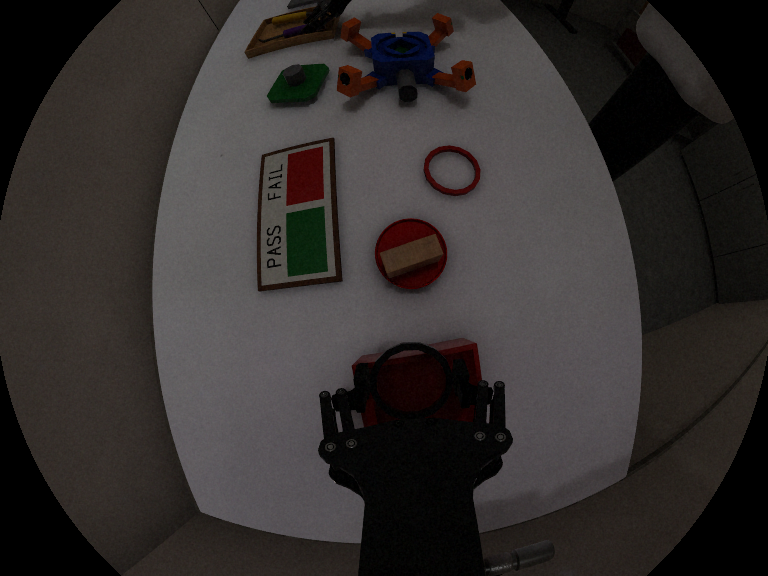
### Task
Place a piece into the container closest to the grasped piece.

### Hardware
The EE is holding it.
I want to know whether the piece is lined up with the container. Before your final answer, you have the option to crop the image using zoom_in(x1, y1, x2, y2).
zoom_in(270, 210, 610, 550)
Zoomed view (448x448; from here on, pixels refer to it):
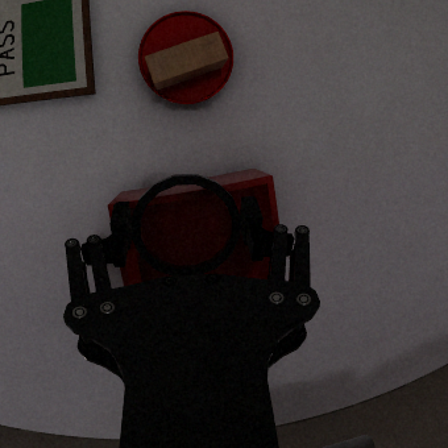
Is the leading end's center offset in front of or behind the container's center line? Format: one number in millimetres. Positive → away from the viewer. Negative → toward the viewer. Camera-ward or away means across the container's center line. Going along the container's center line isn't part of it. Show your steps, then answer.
Leading end at (185,225), container at (203,269)
Gap along the axis ≈ 5.7 mm
Pushed straight in, it lands at (185,223)
Its miss has a component of 49.2 px toward the viewer
Scale that way ≈ 1.69 px/mm
Offset = 49.2 / 1.69 = 29.1 mm
Answer: -29.1
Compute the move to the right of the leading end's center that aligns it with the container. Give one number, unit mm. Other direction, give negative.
5.5
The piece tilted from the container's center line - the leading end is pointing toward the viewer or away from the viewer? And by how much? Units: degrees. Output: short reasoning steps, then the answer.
If it were straight, the piece would be seen about 15° from end-on
It's seen about 19° from end-on
Its rear end leans 19 - 15 = 4° away from the viewer, so its leading end points toward the viewer
Answer: 4° toward
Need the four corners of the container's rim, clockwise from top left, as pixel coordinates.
(114,209), (267,182), (282,316), (141,340)
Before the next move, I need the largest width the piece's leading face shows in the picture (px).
107
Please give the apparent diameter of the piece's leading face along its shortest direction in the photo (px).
98
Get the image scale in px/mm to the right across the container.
1.8
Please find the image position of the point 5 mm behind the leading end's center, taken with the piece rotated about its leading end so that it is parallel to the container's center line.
(186,228)
